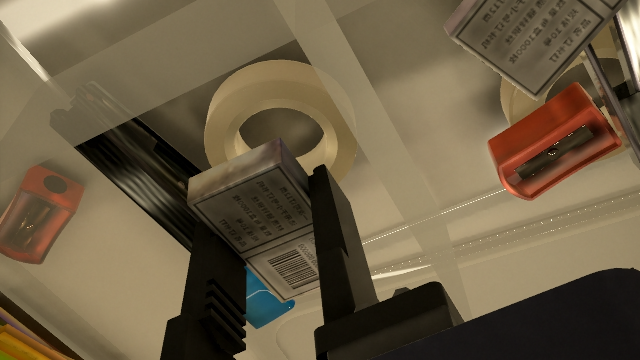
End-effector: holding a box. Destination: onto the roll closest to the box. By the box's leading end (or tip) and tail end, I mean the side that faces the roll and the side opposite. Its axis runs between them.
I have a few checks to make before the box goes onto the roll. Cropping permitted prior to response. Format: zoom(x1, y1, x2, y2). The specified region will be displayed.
zoom(50, 0, 390, 340)
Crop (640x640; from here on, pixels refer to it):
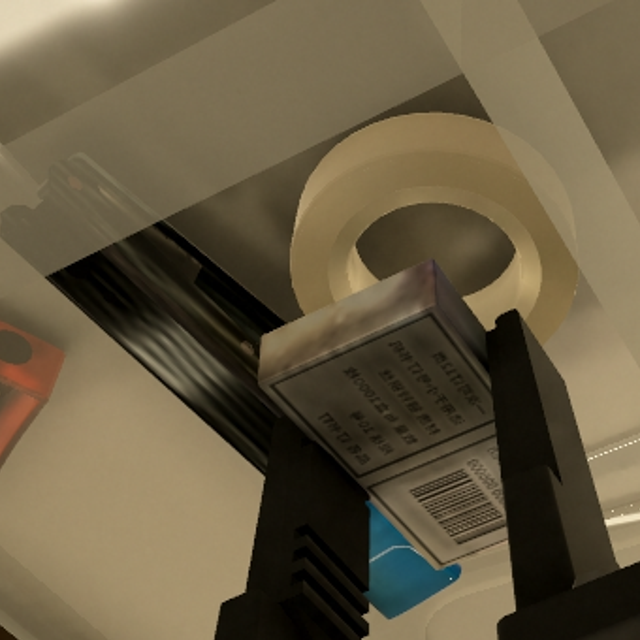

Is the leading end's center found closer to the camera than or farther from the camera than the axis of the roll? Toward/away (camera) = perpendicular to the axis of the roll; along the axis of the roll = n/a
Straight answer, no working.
farther

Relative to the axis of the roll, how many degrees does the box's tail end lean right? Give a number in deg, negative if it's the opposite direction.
4

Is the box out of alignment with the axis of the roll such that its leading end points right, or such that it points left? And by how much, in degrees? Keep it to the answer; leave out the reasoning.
4° left

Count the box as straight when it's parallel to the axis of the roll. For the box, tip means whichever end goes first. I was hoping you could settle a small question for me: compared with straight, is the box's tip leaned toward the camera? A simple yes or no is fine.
Yes
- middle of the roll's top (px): [434, 277]
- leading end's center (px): [433, 403]
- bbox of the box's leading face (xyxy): [260, 255, 585, 523]
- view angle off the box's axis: 46°
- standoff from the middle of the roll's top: 19.0 mm
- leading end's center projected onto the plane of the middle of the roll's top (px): [435, 326]
